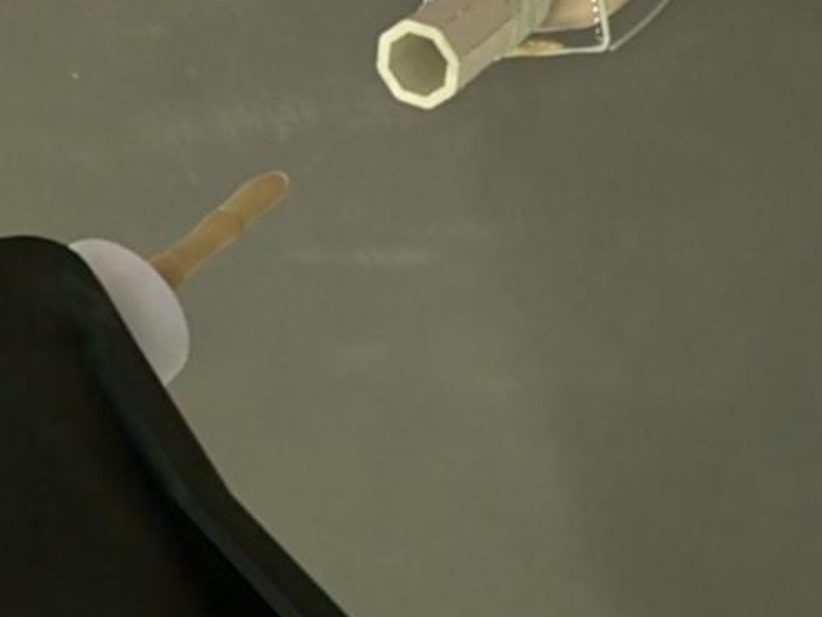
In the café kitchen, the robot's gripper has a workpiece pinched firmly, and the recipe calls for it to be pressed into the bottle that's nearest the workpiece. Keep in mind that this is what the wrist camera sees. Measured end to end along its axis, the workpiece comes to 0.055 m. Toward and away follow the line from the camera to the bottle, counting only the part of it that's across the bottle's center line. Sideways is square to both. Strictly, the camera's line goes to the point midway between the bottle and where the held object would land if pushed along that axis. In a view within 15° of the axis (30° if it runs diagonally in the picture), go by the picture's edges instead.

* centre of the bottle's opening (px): (417,64)
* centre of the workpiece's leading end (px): (278,178)
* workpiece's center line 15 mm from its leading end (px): (197,247)
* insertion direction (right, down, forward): [0.51, -0.44, 0.73]
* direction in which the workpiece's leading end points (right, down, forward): [0.50, -0.46, 0.74]
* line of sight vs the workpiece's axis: 43 deg
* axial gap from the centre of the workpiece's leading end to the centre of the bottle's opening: 26.1 mm
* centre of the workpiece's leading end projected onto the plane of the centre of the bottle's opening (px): (395,85)
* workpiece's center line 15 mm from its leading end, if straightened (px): (195,245)
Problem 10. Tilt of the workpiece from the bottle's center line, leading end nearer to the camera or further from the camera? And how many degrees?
0 deg
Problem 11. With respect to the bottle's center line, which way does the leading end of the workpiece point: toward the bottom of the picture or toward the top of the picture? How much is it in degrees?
1 deg up
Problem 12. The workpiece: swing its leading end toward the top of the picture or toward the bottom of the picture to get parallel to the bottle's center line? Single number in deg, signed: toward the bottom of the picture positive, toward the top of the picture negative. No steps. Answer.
1
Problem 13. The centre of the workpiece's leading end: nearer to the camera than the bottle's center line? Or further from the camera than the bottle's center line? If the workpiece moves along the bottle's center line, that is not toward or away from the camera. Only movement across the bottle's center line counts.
further
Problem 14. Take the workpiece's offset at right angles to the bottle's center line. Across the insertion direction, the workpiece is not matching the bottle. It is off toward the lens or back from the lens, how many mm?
Back from the lens, 4.5 mm.
